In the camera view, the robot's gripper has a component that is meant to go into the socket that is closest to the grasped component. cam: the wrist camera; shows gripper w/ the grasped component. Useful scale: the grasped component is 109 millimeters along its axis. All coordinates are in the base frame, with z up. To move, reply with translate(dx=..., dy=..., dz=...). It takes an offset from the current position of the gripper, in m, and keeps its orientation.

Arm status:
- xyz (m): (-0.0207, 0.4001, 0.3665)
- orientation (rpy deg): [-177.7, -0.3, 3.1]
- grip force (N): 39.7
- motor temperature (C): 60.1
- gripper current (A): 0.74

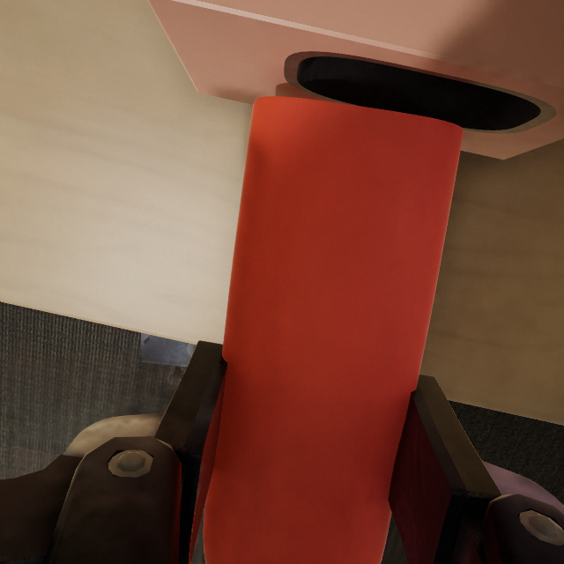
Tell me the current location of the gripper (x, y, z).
(-0.0207, 0.4001, 0.3665)
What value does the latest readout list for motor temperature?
60.1 C
